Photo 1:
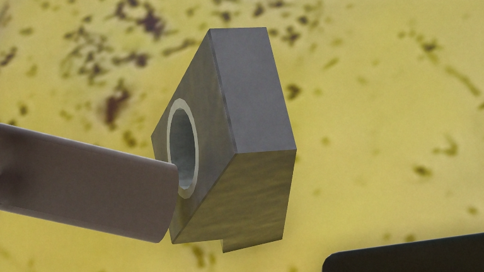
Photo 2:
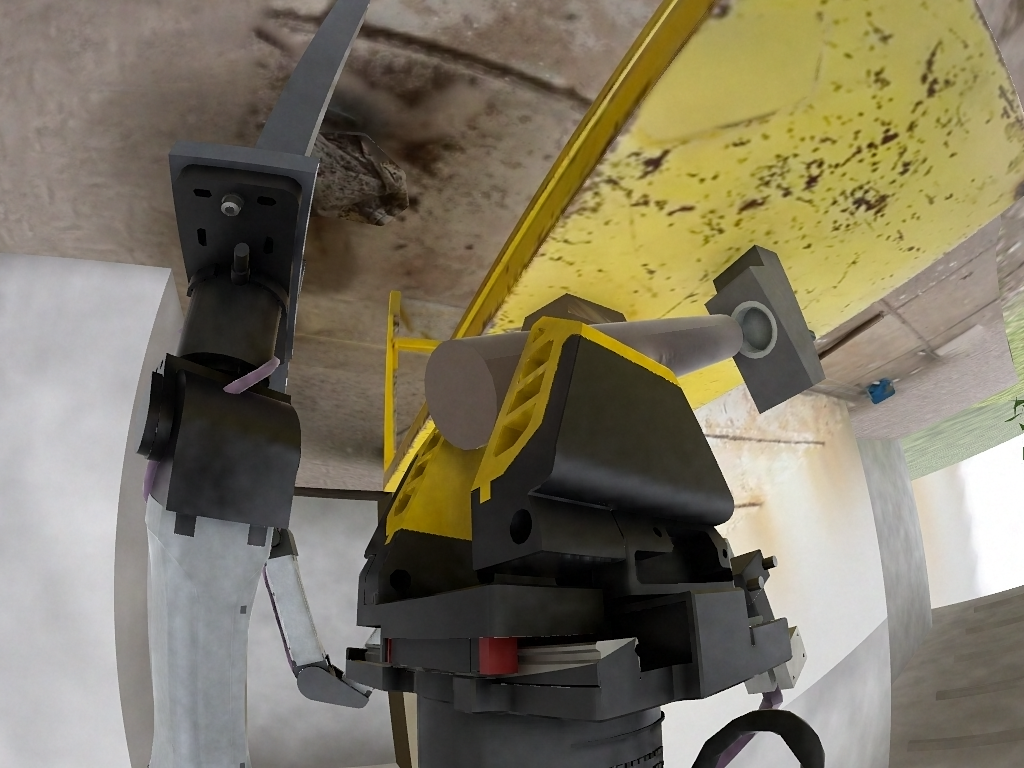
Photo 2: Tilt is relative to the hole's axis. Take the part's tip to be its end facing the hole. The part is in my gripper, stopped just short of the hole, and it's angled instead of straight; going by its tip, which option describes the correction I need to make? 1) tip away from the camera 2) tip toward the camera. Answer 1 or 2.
2
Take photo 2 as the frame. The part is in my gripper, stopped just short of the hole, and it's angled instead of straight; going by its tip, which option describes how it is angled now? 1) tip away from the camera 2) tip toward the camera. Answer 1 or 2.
1
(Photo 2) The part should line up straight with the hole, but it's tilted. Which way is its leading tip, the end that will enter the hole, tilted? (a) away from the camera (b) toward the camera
a
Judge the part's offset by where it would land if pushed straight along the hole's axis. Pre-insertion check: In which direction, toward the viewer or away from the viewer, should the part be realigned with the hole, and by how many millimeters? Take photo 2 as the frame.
Toward the viewer, 20 mm
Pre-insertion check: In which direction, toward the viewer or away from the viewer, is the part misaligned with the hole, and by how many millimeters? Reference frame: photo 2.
Away from the viewer, 20 mm
